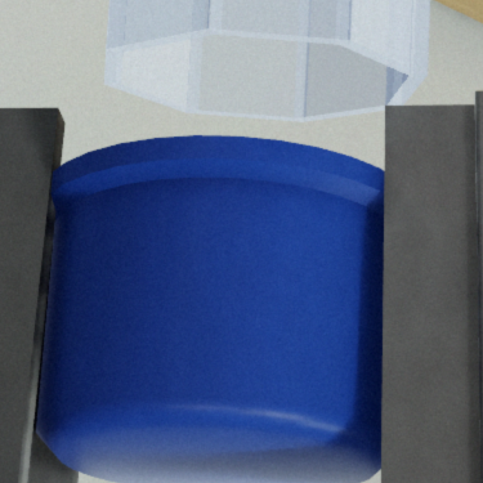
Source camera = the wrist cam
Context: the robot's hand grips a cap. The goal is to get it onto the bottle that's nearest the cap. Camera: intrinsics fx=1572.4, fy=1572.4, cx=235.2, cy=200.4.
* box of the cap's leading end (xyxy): [40, 135, 418, 271]

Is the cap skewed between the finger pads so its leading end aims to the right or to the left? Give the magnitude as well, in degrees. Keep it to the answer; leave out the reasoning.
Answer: 0.1 degrees right

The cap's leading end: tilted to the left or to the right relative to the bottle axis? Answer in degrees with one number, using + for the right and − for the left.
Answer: -0.7
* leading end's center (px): (229, 210)
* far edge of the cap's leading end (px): (227, 271)
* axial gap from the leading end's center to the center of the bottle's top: 9 mm
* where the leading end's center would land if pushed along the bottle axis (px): (235, 115)
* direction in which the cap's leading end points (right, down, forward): [0.04, -0.93, 0.36]
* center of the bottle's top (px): (259, 80)
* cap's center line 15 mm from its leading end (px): (221, 373)

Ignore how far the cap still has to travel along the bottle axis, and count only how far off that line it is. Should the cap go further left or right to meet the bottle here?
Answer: right

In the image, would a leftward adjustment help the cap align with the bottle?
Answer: No
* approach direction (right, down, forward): [0.06, -0.98, 0.20]

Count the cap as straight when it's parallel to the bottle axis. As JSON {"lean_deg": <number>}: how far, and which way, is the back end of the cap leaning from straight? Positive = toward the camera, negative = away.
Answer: {"lean_deg": 9.6}

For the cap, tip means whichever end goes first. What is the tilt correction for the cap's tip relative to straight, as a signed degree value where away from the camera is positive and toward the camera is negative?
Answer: -9.6°

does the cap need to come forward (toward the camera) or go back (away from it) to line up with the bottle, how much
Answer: forward, 12 mm

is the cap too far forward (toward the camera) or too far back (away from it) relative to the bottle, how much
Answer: too far back, 12 mm
